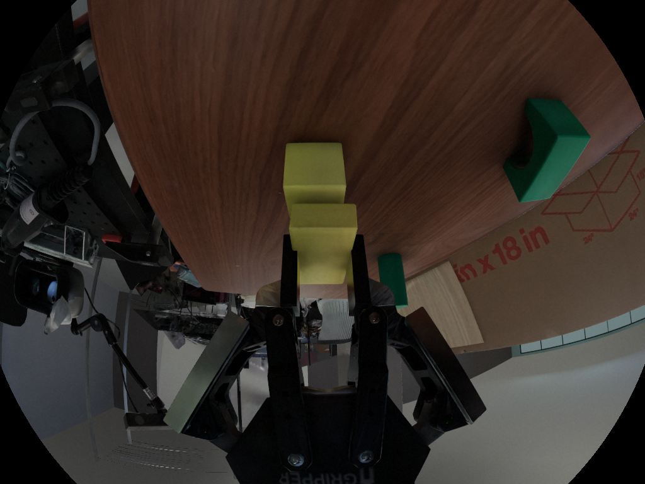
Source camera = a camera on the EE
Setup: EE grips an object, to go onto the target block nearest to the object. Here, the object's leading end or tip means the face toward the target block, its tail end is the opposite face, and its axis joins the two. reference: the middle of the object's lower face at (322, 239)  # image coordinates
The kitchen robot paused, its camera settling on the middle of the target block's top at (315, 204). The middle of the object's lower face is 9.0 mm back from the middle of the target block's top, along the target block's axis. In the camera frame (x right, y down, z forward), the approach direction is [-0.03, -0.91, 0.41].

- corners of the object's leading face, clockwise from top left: (291, 202), (356, 202), (343, 263), (299, 264)
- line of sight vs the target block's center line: 57°
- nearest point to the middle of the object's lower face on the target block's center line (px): (315, 220)
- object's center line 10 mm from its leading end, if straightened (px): (323, 256)
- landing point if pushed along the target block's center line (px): (322, 224)
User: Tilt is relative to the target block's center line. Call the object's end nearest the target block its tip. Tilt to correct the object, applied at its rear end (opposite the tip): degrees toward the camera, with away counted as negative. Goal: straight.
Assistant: -8°
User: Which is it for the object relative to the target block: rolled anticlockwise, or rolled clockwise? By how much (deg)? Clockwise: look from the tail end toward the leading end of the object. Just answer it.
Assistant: 0°
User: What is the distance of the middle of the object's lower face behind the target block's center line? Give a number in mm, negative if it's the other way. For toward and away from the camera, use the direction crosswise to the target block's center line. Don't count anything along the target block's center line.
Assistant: +21
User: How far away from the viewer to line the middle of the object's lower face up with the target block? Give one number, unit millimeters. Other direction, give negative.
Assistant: -21
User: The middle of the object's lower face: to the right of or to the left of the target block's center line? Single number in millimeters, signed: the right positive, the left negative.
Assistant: +3
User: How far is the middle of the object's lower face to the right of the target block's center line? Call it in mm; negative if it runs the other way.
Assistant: +3
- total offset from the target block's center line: 21 mm
